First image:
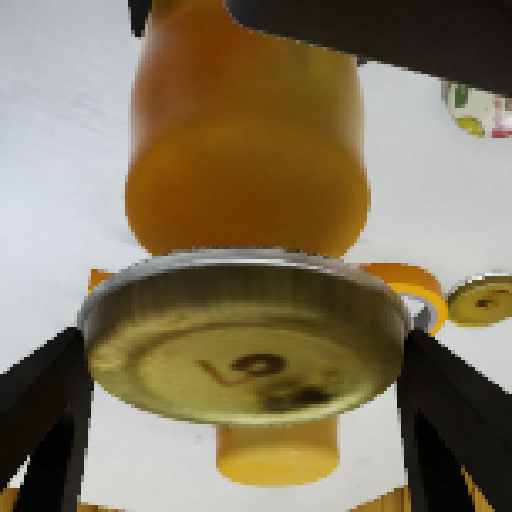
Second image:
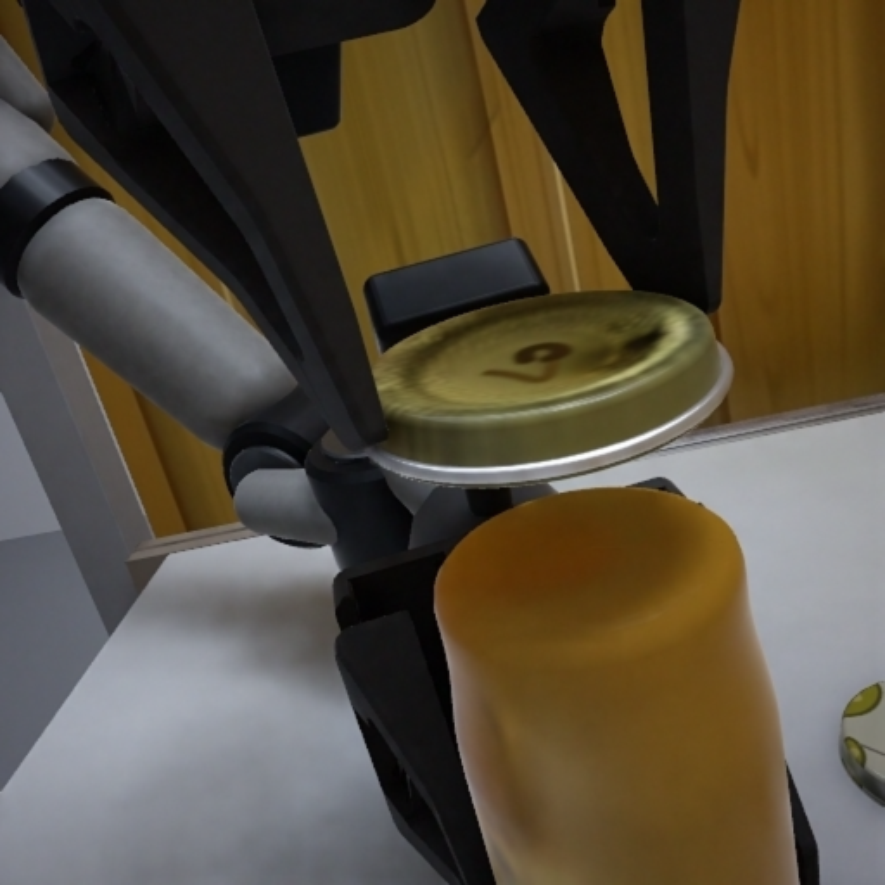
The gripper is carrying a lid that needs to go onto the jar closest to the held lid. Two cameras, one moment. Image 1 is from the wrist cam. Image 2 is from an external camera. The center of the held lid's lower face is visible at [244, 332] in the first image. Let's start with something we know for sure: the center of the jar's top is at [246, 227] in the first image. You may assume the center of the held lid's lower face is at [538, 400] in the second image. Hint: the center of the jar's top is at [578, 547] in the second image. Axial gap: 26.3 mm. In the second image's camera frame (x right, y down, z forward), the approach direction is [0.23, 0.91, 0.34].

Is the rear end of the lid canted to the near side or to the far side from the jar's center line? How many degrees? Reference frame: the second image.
Near side, 4°

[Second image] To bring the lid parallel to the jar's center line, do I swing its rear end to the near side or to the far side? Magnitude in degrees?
Far side, 4°

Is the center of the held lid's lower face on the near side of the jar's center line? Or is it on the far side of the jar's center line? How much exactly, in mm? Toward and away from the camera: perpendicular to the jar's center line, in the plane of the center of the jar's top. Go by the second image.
Far side, 1.7 mm
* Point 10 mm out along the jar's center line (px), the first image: [247, 266]
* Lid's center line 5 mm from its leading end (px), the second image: [533, 371]
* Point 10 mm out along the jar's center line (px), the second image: [567, 494]
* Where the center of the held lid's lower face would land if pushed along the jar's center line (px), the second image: [568, 543]
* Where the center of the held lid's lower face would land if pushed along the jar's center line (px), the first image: [244, 220]
